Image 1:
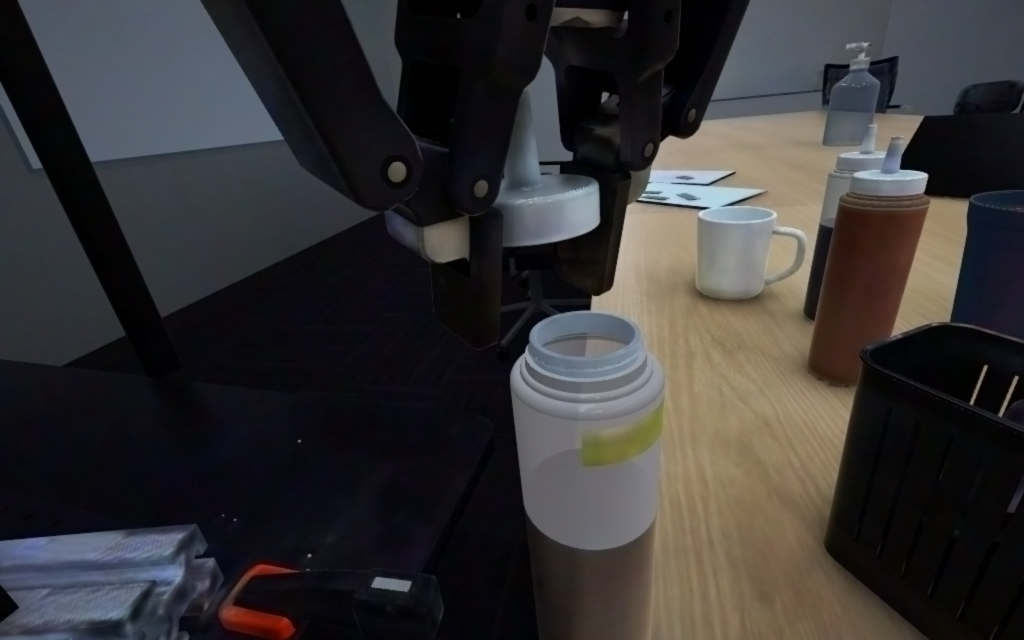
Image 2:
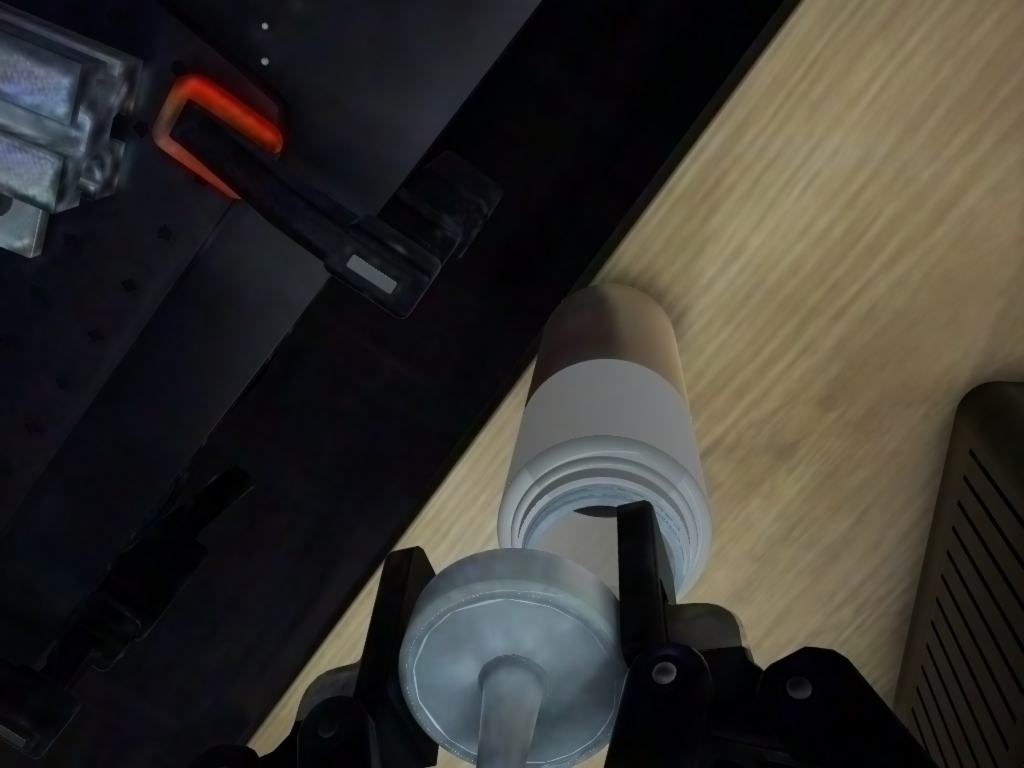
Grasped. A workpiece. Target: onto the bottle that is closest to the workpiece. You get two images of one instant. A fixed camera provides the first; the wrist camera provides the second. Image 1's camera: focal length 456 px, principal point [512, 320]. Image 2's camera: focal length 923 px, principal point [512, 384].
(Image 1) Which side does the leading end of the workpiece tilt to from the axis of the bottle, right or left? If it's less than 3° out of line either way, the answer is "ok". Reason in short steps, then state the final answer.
Leading end at [526, 226]
20 mm back along its center line: [520, 149]
If it were straight, that would be at [520, 149]
The difference has a component of 0.3 px left
At about 3.88 px/mm, that's 0.3 / 3.88 = 0.1 mm
Its back end leans asin(0.1 / 20) = 0° that way
Answer: ok
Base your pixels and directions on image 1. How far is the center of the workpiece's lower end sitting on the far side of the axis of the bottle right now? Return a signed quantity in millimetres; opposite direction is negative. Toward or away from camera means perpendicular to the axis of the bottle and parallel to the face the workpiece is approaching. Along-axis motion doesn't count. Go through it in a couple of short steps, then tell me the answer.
Image 1: leading end at [526, 226], bottle at [584, 332]
Image 2: leading end at [520, 644], bottle at [602, 569]
Let g be the gap along the axis, d the offset away from image 1's camera, and s the offset to the right in image 1
s ≈ -15.0 mm
In image 1 it looks 29.6 mm out along the axis: 0.89 g + 0.45 d + 0.03 s = 29.6
In image 2 it looks 13.8 mm out along the axis: 0.53 g - 0.75 d + 0.39 s = 13.8
Solving: g = 34.6 mm, d = -1.7 mm
Answer: -1.7
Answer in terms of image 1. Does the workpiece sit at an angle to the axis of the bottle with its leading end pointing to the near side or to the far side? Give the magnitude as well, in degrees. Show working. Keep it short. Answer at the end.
If it were straight, the workpiece would be seen about 77° from end-on
It's seen about 76° from end-on
Its back end leans 77 - 76 = 1° to the near side, so its leading end points to the far side
Answer: Far side, 1°
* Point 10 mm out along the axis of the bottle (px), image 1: [583, 302]
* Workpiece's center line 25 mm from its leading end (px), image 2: [503, 747]
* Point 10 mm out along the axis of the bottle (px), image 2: [602, 596]
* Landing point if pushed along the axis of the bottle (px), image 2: [536, 544]
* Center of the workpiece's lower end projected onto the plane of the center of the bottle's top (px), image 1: [535, 337]
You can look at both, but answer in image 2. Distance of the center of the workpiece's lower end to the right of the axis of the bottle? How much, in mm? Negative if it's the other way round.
-14.4
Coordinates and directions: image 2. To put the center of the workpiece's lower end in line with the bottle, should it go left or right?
Right
